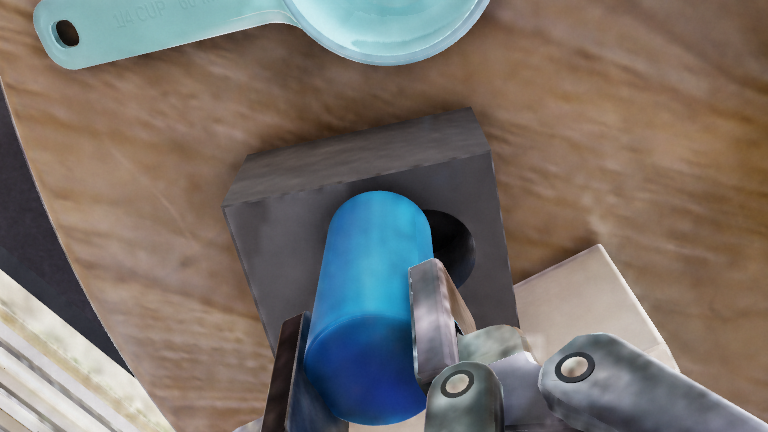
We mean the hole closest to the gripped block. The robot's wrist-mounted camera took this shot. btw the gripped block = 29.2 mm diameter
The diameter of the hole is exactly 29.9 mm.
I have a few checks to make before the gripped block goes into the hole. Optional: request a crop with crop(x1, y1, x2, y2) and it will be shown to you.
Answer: crop(160, 10, 510, 360)
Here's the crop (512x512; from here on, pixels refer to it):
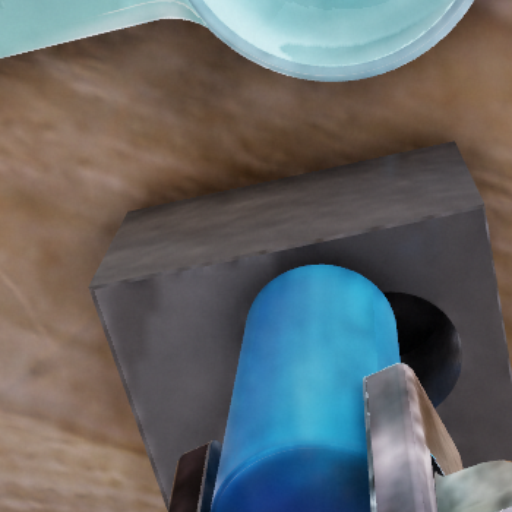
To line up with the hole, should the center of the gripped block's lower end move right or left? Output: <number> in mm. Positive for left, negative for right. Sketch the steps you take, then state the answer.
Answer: Leading end at (321, 331), hole at (387, 360)
Gap along the axis ≈ 2.1 mm
Pushed straight in, it lands at (321, 327)
Its miss has a component of 63.7 px left
Scale that way ≈ 5.06 px/mm
Offset = 63.7 / 5.06 = 12.6 mm
Answer: -12.6
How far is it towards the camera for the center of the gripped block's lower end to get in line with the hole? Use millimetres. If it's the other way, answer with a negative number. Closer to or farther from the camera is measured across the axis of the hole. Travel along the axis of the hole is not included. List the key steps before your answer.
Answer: Leading end at (321, 331), hole at (387, 360)
Gap along the axis ≈ 2.1 mm
Pushed straight in, it lands at (321, 327)
Its miss has a component of 37.9 px towards the camera
Scale that way ≈ 4.5 px/mm
Offset = 37.9 / 4.5 = 8.4 mm
Answer: -8.4
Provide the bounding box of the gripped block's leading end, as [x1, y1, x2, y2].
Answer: [246, 263, 396, 396]
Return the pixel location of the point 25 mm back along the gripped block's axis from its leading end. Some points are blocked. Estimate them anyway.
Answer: (318, 399)
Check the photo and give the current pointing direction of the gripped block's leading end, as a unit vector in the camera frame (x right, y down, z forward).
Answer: [0.01, -0.44, 0.90]
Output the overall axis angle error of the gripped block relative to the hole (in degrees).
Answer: 2
